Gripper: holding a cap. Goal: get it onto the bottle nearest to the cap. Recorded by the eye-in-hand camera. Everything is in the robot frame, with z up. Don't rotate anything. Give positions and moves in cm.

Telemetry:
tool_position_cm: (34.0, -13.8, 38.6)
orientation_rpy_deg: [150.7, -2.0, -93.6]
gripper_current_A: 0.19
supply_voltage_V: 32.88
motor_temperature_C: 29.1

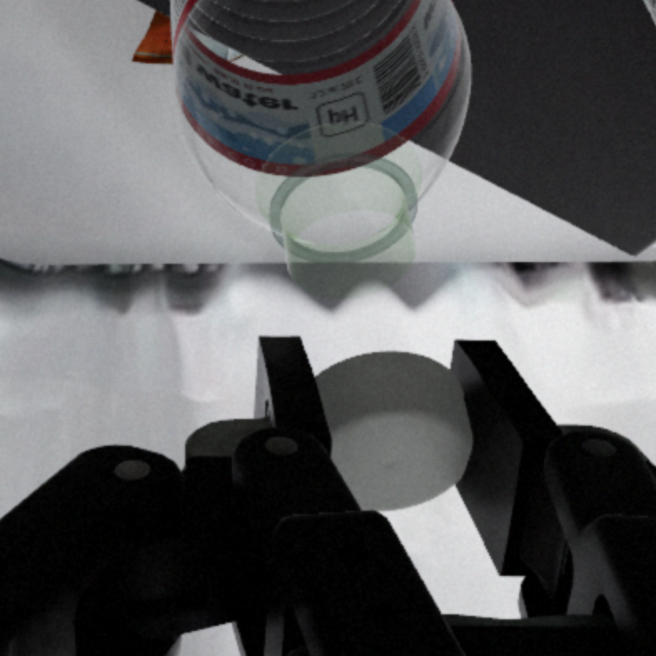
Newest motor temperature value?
29.1 C
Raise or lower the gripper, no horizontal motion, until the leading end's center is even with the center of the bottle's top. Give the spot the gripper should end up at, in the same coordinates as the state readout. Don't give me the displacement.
(34.0, -13.8, 34.1)
